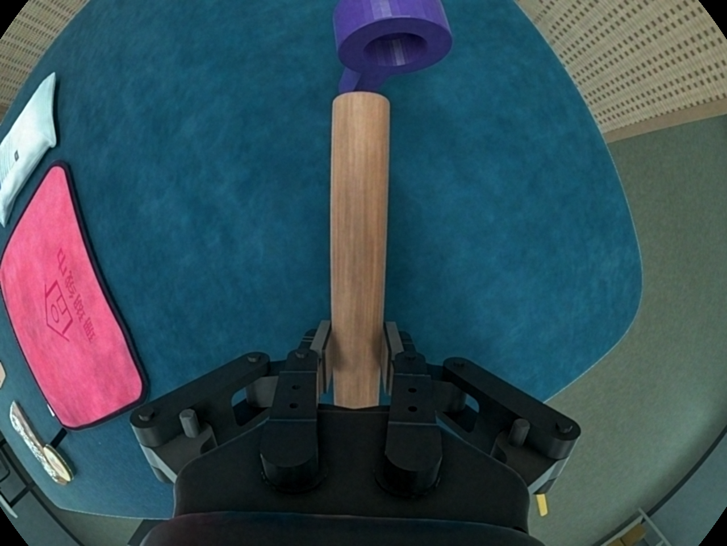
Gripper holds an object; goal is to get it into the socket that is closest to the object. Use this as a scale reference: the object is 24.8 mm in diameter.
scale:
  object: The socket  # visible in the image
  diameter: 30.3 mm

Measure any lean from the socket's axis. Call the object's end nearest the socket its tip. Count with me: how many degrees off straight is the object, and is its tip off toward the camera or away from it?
5 degrees, toward the camera.

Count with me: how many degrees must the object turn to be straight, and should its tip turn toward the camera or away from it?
5 degrees, away from the camera.

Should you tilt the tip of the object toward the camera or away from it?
away

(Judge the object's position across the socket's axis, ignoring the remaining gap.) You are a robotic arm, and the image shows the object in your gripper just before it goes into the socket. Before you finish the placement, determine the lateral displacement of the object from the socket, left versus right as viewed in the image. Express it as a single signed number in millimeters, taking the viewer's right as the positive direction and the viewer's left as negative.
-19 mm

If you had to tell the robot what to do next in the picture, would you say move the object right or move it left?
I'd say move it right.

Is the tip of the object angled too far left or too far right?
Too far right

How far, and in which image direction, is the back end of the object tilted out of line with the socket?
9° to the left

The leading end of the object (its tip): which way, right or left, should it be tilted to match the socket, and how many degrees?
Left, 9°
